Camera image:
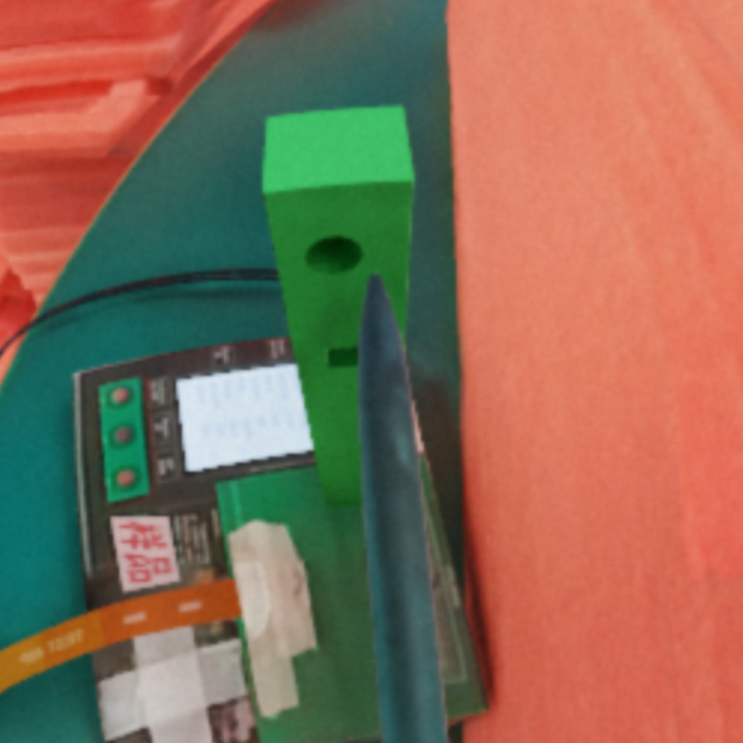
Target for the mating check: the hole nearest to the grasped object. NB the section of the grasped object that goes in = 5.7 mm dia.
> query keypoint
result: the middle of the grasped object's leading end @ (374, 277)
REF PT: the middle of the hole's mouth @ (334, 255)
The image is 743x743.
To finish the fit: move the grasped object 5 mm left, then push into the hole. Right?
Not yet. Swing the grasped object's back end 4.6 degrees away from the camera, pivoting on its leading end. Then make that move, and push it straight in.
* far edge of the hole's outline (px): (335, 273)
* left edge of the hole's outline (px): (305, 259)
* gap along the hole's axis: 6 mm
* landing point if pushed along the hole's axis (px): (372, 248)
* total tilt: 4.6 degrees
